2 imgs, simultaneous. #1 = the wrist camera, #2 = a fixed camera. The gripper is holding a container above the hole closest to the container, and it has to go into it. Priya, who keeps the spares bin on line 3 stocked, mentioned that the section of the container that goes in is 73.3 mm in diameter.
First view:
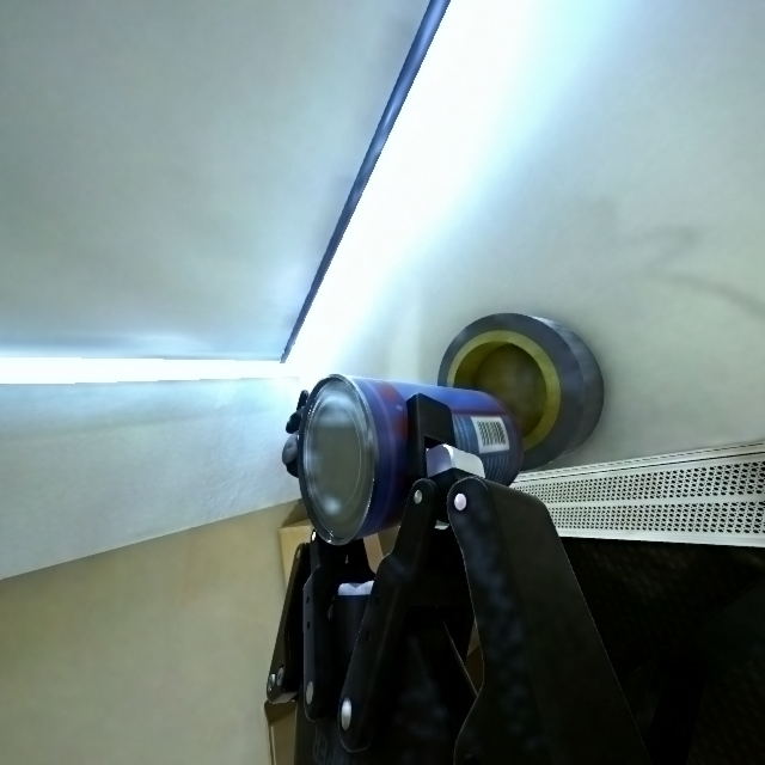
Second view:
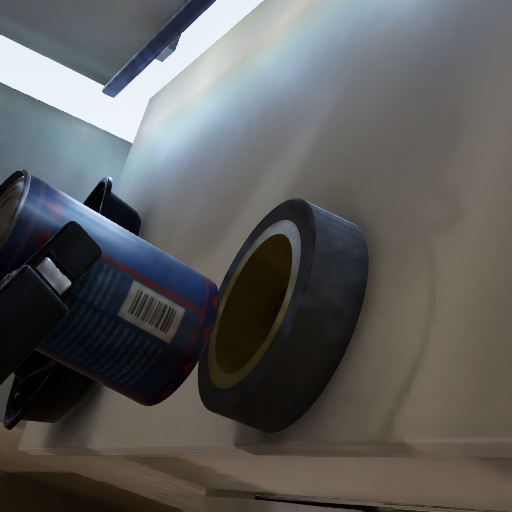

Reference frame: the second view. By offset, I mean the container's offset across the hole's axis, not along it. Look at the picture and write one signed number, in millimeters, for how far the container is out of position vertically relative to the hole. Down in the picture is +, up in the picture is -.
+33.8 mm
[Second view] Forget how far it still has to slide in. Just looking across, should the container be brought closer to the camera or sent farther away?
closer
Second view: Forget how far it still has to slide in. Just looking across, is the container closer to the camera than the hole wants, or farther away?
farther away
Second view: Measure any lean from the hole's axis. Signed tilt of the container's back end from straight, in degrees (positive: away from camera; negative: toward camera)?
-5°
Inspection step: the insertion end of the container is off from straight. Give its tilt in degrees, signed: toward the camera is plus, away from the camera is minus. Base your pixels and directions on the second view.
-5°
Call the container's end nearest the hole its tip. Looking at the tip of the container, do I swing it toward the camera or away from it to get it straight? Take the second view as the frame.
Toward
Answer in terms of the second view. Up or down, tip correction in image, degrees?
Up 6°
